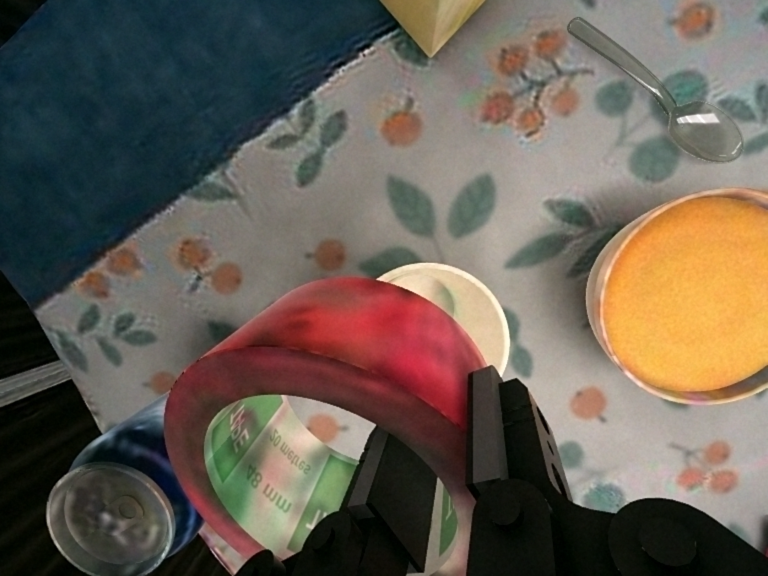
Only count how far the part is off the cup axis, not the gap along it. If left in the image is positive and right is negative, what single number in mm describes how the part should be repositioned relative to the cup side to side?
-26.5 mm

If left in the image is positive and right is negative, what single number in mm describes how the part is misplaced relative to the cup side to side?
+26.5 mm

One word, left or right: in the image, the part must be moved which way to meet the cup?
right

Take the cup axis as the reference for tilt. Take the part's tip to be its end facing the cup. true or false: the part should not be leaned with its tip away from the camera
false

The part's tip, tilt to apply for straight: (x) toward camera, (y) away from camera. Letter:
y

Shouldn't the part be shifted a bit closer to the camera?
Yes

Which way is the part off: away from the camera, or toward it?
away

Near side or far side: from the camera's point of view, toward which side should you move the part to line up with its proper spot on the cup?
Near side

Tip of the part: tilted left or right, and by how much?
Right by 11°

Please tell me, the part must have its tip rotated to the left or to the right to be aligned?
To the left.
